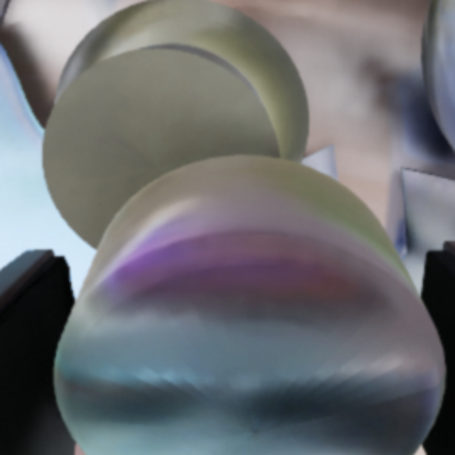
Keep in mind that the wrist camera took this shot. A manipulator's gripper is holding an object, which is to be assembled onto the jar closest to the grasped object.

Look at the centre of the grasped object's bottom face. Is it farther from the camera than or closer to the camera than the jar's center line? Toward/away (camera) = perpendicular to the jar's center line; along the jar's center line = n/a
Farther

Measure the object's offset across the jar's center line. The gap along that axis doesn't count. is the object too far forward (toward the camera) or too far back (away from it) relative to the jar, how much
too far back, 16.0 mm

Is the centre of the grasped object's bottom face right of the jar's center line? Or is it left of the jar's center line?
Right

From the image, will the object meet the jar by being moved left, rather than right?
Yes

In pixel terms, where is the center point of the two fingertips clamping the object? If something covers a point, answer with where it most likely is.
(250, 336)

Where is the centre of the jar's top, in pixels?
(158, 167)

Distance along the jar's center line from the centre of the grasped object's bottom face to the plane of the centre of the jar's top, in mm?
13.5 mm

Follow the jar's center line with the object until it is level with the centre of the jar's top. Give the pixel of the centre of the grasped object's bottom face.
(245, 269)

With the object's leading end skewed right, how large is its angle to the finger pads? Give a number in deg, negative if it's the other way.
0

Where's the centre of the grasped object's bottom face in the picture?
(247, 314)

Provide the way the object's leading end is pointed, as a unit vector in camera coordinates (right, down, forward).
[0.03, -0.53, 0.85]

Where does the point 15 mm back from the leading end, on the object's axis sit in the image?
(249, 385)

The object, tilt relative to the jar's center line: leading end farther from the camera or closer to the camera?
Closer

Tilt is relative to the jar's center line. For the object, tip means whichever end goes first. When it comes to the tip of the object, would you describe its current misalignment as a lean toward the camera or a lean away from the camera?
Toward
